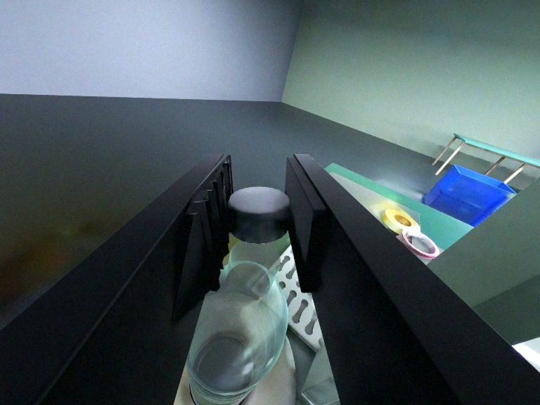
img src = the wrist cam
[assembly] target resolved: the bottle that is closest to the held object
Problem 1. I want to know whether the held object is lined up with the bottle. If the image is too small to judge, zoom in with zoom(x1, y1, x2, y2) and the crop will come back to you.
zoom(160, 180, 320, 340)
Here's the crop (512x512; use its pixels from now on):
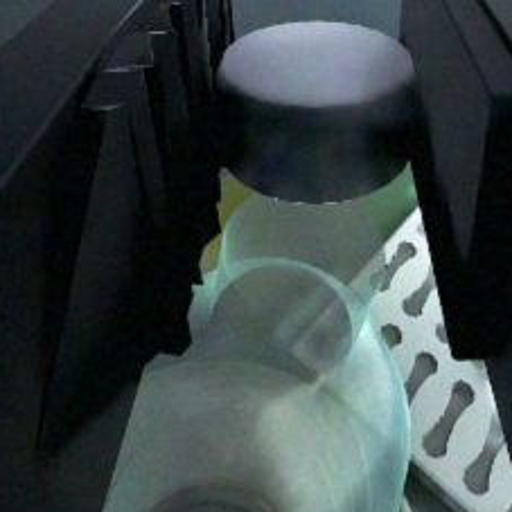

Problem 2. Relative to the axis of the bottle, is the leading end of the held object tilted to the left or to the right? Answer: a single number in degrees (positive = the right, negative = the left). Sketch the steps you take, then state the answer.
Leading end at [317, 149]
10 mm back along its center line: [317, 83]
If it were straight, that would be at [332, 93]
The difference has a component of 17.6 px to the left
At about 7.95 px/mm, that's 17.6 / 7.95 = 2.2 mm
Its back end leans asin(2.2 / 10) = 13° that way, so its leading end points to the right
Answer: 13

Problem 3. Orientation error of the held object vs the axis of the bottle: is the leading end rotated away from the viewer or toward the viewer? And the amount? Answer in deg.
Toward, 9 degrees

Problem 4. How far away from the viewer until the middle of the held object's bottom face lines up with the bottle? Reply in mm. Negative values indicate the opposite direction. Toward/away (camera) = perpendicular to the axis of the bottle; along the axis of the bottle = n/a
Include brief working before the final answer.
Leading end at [317, 149], bottle at [305, 247]
Gap along the axis ≈ 9.6 mm
Pushed straight on, it lands at [304, 195]
Its miss has a component of 49.3 px away from the viewer
Scale that way ≈ 5.78 px/mm
Offset = 49.3 / 5.78 = 8.5 mm
Answer: -8.5

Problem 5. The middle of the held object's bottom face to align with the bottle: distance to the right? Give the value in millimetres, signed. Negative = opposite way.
2.0

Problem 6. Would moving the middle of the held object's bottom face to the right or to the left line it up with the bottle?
Right
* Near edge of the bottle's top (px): [285, 323]
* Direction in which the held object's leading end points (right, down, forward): [-0.02, 0.89, 0.45]
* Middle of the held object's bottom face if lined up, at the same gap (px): [319, 200]
